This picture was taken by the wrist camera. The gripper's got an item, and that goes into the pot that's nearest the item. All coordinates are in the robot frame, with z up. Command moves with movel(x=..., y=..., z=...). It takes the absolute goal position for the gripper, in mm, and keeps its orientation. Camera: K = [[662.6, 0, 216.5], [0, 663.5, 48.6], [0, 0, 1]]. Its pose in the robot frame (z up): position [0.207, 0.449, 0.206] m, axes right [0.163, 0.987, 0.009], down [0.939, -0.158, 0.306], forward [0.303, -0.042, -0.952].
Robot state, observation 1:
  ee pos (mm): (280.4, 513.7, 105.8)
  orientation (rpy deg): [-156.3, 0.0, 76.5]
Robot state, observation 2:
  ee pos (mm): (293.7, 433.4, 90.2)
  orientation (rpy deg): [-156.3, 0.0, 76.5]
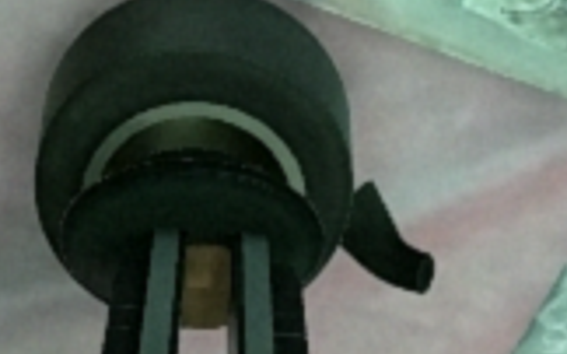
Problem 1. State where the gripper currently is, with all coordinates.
(293.7, 433.4, 90.2)

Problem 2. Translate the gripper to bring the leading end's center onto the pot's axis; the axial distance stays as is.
movel(x=300.1, y=432.0, z=90.2)

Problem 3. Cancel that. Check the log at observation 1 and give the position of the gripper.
(280.4, 513.7, 105.8)

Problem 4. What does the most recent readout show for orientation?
[-156.3, 0.0, 76.5]
